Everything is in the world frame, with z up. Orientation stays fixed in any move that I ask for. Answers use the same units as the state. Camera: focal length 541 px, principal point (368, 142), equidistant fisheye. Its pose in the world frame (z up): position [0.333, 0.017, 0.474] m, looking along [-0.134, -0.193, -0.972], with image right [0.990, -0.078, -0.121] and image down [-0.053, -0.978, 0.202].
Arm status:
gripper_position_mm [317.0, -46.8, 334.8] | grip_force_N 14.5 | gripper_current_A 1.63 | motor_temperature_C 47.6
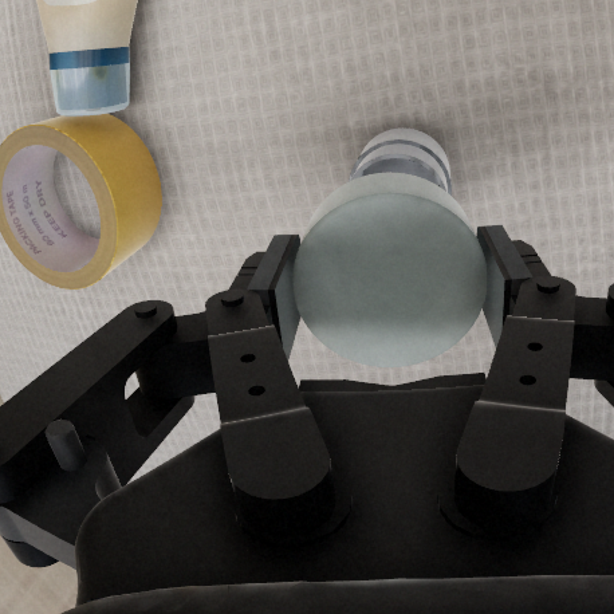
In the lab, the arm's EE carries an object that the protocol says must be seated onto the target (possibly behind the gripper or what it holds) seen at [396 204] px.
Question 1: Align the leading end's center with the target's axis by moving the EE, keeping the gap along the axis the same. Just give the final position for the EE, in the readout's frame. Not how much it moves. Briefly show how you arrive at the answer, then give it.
Now at [317.0, -46.8, 334.8]
Move by [-3.9, -8.2, 0.0]
x: 317.0 - 3.9 = 313.1
y: -46.8 - 8.2 = -55.0
z: 334.8 + 0.0 = 334.8
So: [313.1, -55.0, 334.8]

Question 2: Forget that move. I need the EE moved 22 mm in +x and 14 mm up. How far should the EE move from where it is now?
[22.0, 0.0, 14.0]
